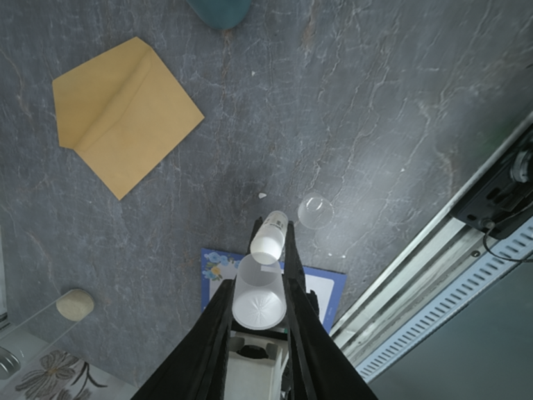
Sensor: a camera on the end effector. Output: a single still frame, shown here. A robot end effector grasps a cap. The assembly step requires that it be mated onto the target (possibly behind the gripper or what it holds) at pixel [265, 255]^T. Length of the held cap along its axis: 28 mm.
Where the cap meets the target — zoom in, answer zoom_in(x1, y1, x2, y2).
zoom_in(200, 230, 310, 340)
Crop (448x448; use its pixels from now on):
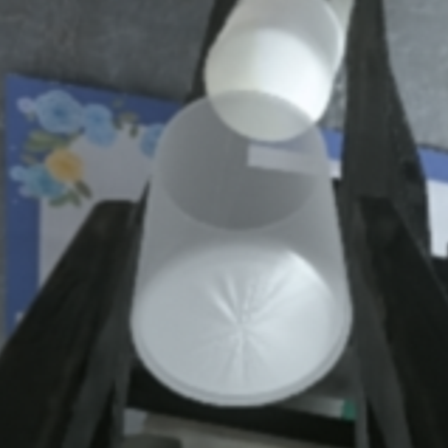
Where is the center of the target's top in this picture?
[265, 104]
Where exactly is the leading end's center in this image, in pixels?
[241, 164]
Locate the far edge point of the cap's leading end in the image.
[222, 232]
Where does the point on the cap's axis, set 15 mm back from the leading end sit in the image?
[241, 242]
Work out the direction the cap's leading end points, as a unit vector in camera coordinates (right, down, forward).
[-0.04, -0.32, 0.95]
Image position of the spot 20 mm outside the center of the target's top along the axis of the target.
[244, 181]
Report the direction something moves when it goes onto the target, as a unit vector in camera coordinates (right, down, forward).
[0.16, -0.31, 0.94]
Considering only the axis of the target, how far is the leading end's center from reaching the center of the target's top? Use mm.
23 mm
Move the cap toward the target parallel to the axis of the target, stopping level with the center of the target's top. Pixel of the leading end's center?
[266, 77]
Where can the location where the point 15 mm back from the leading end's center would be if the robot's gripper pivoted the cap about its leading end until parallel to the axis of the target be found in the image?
[218, 241]
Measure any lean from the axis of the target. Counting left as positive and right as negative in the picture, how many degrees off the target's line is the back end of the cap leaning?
-11.0°
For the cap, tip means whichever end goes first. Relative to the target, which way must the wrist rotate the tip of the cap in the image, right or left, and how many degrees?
Right, 11.0 degrees
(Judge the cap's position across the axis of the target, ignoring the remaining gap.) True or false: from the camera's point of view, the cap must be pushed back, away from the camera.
True
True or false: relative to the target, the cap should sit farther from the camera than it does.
True
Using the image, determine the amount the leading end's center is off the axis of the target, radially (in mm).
5
